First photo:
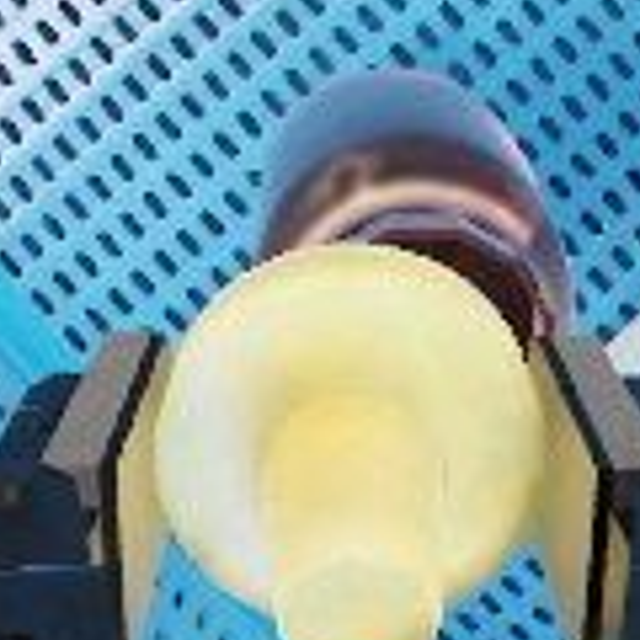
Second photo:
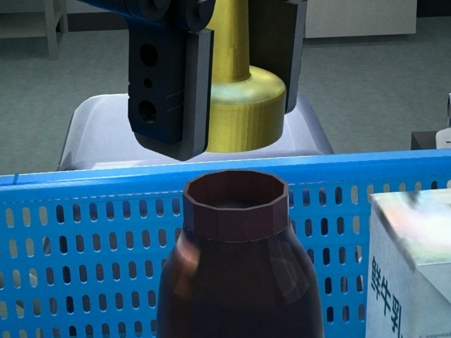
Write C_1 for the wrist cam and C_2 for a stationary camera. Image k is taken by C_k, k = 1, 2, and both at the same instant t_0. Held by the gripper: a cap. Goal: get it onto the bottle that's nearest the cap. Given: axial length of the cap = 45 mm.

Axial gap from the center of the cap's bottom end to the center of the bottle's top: 23.7 mm
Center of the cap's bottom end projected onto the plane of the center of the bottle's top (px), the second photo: (219, 199)
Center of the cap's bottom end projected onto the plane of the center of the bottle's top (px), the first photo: (350, 357)

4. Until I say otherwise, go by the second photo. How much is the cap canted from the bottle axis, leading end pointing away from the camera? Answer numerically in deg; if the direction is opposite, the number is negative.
2

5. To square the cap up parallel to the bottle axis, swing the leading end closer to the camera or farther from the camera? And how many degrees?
2° closer
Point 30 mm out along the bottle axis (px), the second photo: (233, 99)
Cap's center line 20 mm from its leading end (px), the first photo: (353, 492)
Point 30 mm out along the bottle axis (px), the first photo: (440, 428)

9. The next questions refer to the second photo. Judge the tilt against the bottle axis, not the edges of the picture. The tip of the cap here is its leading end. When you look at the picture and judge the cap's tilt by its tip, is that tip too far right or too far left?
The tip is too far left.
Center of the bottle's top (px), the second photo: (235, 188)
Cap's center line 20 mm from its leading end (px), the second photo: (220, 64)
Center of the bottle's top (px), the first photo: (425, 354)
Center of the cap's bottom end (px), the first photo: (349, 414)
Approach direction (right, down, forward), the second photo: [0.03, 0.93, 0.37]

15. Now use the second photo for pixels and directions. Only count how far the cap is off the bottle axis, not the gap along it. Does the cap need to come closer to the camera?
No.

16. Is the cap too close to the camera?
Yes.
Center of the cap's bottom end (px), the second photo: (216, 127)
